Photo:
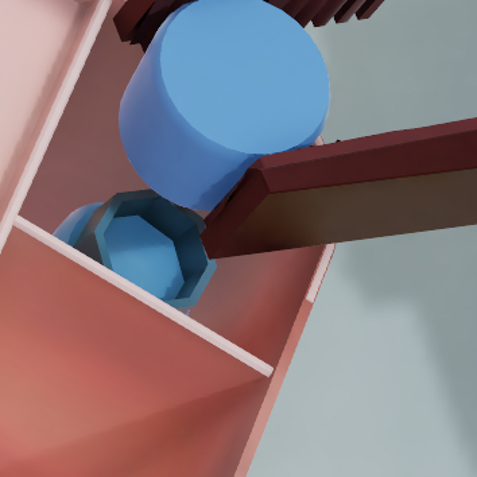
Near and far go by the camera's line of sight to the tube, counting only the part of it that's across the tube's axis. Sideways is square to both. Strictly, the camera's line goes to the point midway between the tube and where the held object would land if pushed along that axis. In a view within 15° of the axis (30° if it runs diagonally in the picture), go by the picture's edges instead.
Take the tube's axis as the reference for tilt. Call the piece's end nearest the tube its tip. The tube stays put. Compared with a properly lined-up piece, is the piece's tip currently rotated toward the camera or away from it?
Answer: The tip is rotated 2° away from the camera.
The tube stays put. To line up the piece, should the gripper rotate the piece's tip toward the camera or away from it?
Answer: Rotate the tip 2° toward the camera.
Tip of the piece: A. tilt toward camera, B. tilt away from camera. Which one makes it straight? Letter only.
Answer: A
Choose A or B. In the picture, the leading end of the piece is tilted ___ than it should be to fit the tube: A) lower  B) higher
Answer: A
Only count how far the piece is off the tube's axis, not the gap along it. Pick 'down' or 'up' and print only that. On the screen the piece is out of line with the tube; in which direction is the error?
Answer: up
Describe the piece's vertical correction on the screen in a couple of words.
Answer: Move it down
